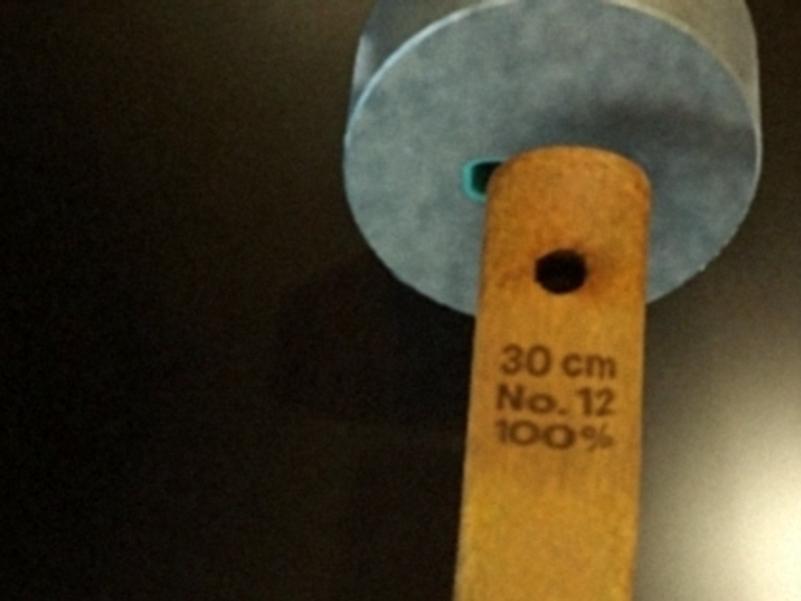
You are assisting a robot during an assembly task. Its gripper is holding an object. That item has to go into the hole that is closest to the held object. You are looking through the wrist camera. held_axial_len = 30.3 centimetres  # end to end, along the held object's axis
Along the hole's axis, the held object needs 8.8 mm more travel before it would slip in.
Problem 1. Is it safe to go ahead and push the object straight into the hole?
Not yet. Swing the object's back end 7° toward the camera, pivoting on its leading end. Move the object 3.0 mm left and 11.5 mm away from the camera. Then push it straight in.

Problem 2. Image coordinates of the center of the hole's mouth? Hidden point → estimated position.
(547, 183)

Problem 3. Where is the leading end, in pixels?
(569, 163)

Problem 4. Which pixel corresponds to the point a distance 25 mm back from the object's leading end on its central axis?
(560, 317)

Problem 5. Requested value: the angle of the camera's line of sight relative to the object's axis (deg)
49

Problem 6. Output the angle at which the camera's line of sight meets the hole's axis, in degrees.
42

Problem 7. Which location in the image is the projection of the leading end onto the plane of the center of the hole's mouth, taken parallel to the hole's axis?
(571, 118)

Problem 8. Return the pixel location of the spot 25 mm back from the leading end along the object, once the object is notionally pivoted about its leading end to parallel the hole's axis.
(563, 301)

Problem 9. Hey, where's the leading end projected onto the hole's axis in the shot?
(545, 227)
